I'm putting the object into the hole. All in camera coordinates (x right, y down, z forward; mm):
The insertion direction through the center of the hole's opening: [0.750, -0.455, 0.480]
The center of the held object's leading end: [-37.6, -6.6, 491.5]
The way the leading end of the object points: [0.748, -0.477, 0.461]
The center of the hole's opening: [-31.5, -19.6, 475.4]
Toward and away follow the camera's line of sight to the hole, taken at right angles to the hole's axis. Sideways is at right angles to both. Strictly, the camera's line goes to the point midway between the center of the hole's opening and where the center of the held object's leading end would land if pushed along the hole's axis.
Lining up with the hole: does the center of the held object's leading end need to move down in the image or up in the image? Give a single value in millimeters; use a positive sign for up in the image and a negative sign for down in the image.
+9.2
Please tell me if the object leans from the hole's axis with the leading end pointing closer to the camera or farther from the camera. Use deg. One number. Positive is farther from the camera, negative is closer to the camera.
-1
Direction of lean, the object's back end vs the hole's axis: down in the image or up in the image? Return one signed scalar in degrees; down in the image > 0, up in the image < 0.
+1
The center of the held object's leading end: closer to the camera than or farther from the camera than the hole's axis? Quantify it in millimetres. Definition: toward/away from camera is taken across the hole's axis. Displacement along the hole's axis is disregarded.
19.2 mm farther
